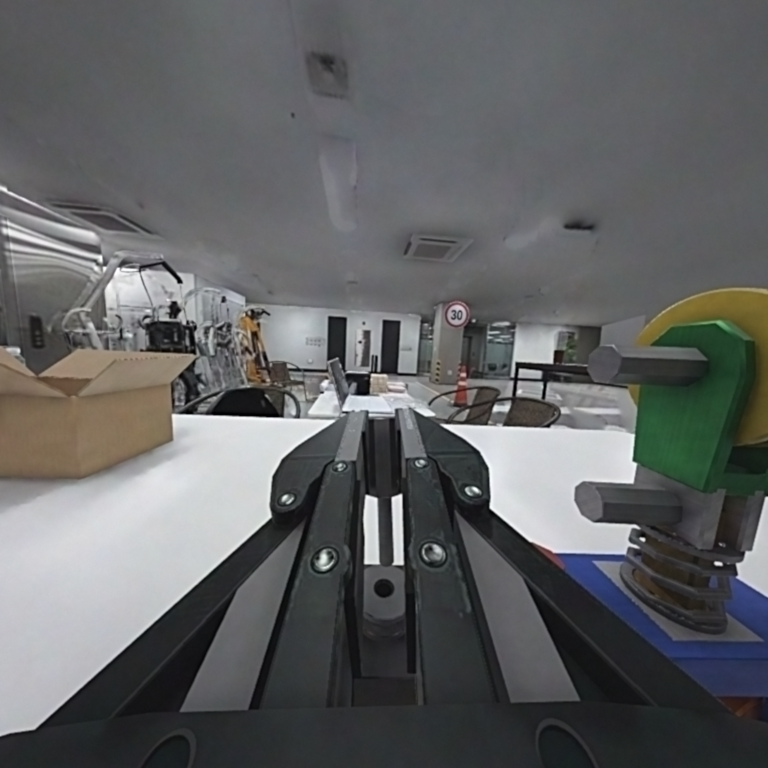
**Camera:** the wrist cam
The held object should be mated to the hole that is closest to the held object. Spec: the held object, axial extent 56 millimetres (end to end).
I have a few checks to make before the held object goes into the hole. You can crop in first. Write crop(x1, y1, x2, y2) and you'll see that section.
crop(310, 430, 490, 610)
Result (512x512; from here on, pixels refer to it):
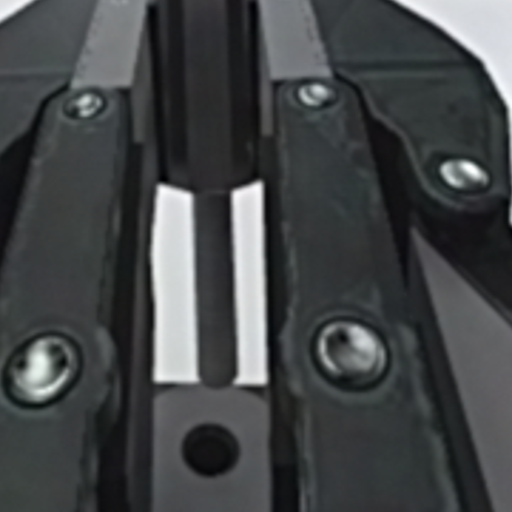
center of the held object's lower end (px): (218, 380)
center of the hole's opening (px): (210, 449)
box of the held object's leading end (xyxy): [196, 368, 240, 393]
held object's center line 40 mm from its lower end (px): (208, 77)
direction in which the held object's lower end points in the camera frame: [0.04, 0.99, -0.16]
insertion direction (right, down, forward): [-0.05, 0.99, 0.12]
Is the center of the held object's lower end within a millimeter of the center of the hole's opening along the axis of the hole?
no
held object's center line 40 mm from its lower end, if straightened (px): (234, 101)
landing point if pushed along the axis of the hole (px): (213, 468)
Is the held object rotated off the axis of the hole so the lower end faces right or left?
right
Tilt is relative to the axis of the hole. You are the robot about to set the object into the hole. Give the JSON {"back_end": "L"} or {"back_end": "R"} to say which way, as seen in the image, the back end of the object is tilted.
{"back_end": "L"}
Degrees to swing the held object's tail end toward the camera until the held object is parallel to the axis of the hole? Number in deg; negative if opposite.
16
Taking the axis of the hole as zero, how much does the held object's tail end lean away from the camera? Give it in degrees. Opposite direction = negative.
16
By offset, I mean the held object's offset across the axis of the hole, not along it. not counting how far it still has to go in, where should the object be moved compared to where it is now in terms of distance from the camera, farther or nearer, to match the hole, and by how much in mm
farther, 3 mm
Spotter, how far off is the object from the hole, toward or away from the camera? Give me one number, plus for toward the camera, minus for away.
+3 mm
